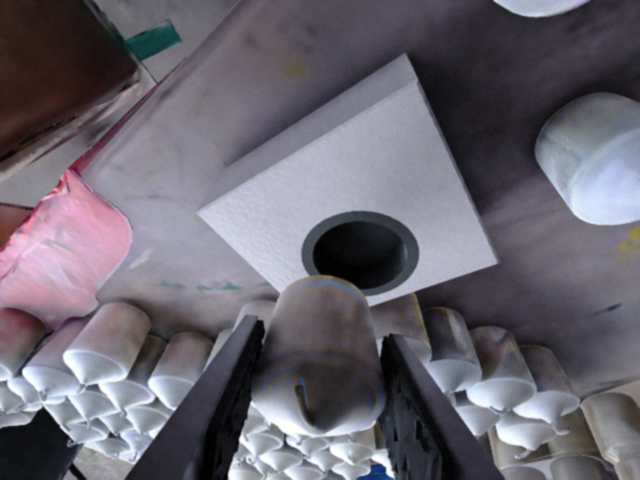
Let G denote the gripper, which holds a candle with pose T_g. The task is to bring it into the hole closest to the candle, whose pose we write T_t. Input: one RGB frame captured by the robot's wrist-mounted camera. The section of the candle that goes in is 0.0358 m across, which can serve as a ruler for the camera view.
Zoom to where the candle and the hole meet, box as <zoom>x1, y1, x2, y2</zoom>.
<zoom>180, 130, 530, 480</zoom>
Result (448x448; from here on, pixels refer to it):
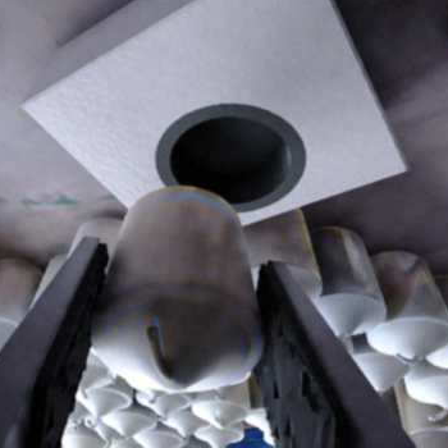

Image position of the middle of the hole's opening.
[229, 164]

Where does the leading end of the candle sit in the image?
[182, 228]

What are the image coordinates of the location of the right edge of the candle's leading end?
[240, 230]

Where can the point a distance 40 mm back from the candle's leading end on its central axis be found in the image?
[174, 359]

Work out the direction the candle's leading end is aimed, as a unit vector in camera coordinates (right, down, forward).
[0.05, -0.53, 0.85]

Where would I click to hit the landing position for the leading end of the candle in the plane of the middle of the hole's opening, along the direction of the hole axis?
[188, 165]

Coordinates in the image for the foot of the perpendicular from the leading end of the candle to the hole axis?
[230, 228]

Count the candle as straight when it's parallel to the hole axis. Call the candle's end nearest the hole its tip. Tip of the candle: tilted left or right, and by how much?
Left by 2°

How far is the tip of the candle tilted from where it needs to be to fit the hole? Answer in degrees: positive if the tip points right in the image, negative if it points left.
-2°

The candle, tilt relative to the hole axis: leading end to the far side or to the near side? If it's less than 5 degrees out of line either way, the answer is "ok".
far side
